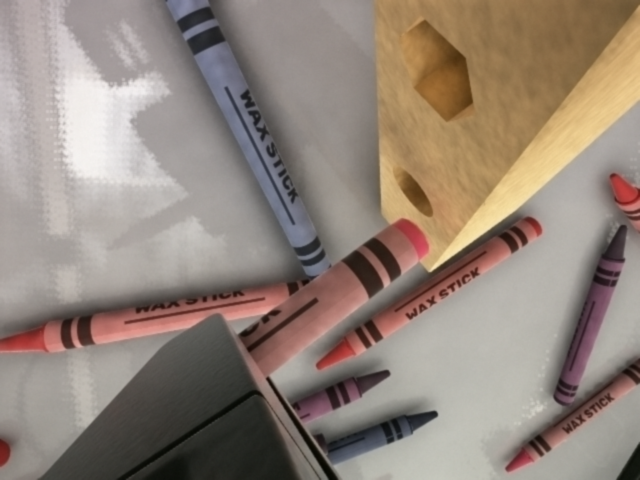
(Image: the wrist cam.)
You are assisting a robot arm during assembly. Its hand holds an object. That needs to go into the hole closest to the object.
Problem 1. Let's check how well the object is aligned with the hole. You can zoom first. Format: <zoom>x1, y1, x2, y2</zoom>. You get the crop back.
<zoom>250, 130, 550, 430</zoom>
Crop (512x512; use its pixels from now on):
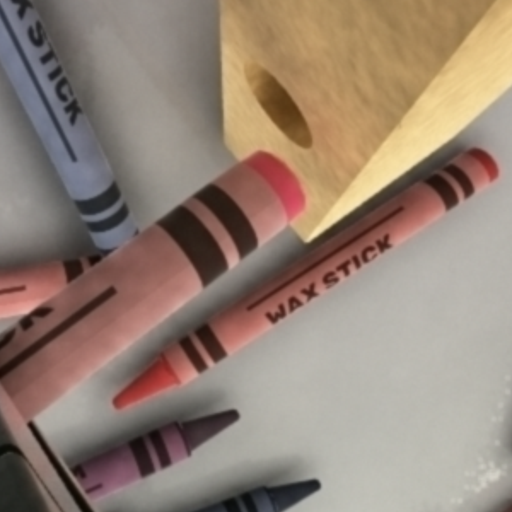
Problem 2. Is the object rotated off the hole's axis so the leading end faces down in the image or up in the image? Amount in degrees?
0°
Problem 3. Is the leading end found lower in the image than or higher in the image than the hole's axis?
Lower
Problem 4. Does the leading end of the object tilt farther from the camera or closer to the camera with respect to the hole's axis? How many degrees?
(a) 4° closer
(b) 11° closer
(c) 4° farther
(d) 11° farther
d
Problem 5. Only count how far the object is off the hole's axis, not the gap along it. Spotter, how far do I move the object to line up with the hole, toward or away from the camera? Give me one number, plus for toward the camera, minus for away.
-6.7 mm
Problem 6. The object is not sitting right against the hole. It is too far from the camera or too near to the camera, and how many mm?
Too near to the camera, by 6.7 mm.
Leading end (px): x=281, y=179
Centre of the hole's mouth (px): x=276, y=105
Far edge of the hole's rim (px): x=267, y=115
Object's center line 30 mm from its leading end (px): x=44, y=354
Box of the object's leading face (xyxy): [255, 147, 308, 210]
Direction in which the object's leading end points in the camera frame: [0.81, -0.56, 0.18]
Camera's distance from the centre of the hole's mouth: 7.6 cm
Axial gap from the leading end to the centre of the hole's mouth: 6.2 mm
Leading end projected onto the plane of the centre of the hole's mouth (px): x=329, y=144
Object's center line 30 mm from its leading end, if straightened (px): x=49, y=347
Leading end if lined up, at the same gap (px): x=233, y=136
